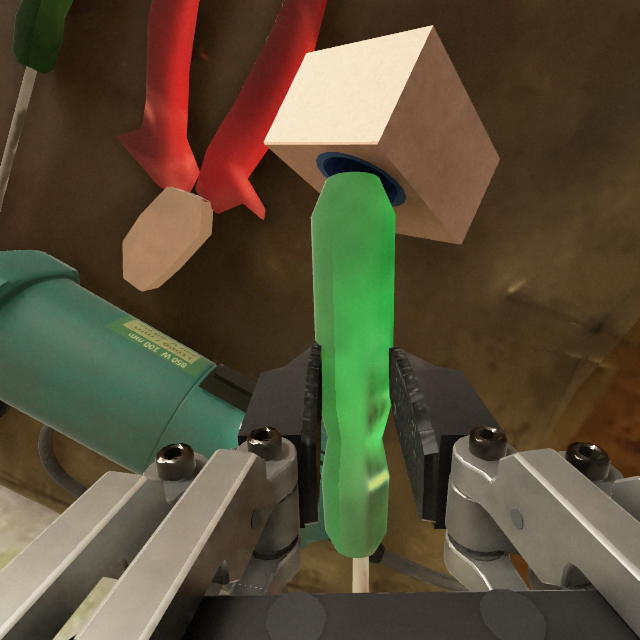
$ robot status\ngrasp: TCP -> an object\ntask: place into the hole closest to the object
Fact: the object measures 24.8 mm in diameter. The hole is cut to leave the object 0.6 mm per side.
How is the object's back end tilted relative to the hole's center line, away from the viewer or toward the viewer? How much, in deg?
Away, 1 degree
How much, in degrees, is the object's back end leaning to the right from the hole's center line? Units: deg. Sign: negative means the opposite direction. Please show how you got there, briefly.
Leading end at [352, 180]
50 mm back along its center line: [353, 348]
If it were straight, that would be at [281, 333]
The difference has a component of 72.5 px to the right
At about 3.38 px/mm, that's 72.5 / 3.38 = 21.4 mm
Its back end leans asin(21.4 / 50) = 25° that way, so its leading end points to the left
Answer: 25
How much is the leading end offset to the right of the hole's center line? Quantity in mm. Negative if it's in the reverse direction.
-2.3
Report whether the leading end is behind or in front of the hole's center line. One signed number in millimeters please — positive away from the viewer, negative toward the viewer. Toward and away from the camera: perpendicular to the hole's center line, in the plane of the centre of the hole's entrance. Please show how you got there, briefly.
Leading end at [352, 180], hole at [360, 181]
Gap along the axis ≈ 4.3 mm
Pushed straight in, it lands at [358, 167]
Its miss has a component of 11.4 px toward the viewer
Scale that way ≈ 1.27 px/mm
Offset = 11.4 / 1.27 = 9.0 mm
Answer: -9.0
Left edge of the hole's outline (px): [323, 162]
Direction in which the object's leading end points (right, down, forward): [-0.01, -1.00, 0.00]
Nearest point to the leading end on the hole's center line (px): [354, 193]
